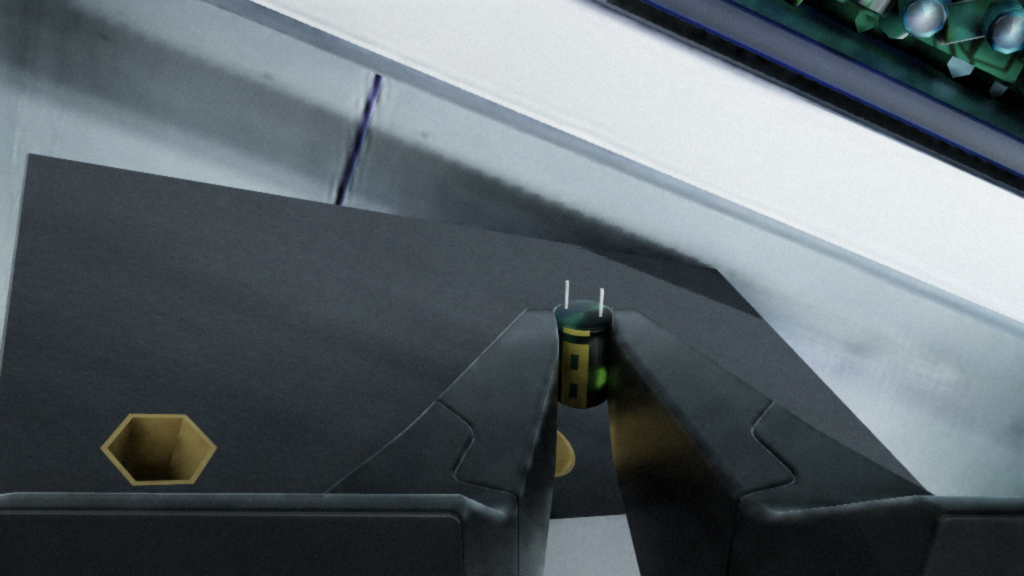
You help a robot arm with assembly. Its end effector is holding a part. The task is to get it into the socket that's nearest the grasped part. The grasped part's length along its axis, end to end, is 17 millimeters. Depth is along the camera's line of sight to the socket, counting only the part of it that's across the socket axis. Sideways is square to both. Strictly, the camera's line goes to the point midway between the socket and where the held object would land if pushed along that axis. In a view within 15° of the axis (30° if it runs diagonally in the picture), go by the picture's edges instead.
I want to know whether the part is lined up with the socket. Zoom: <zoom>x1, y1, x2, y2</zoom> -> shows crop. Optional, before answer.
<zoom>340, 136, 780, 576</zoom>
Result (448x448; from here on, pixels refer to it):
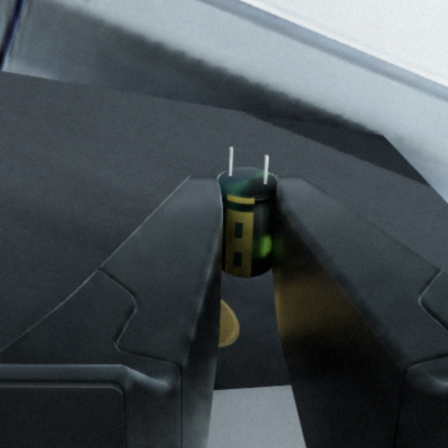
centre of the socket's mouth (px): [201, 315]
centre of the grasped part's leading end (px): [244, 262]
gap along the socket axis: 15.7 mm
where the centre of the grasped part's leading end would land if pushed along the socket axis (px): [198, 339]
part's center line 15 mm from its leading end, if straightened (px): [294, 179]

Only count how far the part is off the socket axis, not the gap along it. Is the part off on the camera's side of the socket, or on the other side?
the camera's side

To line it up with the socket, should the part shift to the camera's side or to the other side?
the other side
